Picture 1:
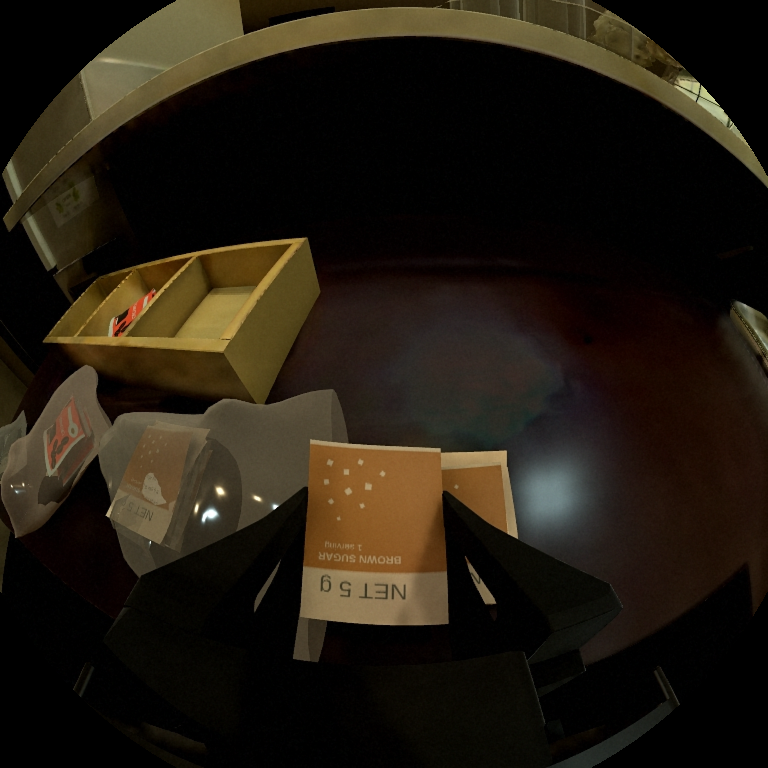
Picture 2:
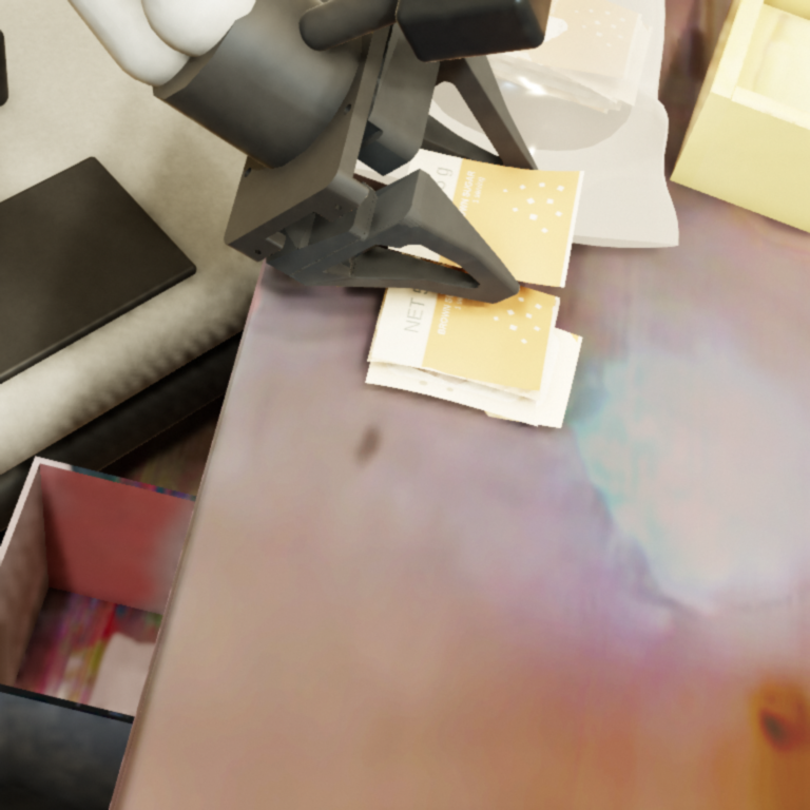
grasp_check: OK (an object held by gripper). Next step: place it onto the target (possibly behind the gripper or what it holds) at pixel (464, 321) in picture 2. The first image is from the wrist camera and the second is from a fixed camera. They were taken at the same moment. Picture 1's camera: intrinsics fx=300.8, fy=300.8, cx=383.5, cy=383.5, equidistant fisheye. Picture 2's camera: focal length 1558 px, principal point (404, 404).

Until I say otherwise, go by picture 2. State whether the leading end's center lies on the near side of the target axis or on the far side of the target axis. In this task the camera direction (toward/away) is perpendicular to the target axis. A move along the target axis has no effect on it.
Far side

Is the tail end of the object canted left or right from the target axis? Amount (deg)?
Left, 3°

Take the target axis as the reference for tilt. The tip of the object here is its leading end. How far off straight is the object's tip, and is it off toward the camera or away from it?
5°, away from the camera

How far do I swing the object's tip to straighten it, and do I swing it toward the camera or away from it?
5°, toward the camera
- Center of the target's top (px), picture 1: (455, 537)
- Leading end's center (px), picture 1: (384, 534)
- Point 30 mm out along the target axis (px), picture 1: (469, 524)
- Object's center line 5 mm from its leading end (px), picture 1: (384, 532)
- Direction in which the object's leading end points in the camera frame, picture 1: [-0.02, 0.56, 0.83]
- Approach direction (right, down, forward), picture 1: [0.07, 0.61, 0.79]
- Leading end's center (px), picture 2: (485, 225)
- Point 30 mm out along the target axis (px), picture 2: (480, 272)
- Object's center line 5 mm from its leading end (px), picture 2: (486, 218)
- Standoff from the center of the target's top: 21.9 mm
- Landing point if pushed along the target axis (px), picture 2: (473, 261)
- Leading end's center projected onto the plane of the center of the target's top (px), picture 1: (387, 541)
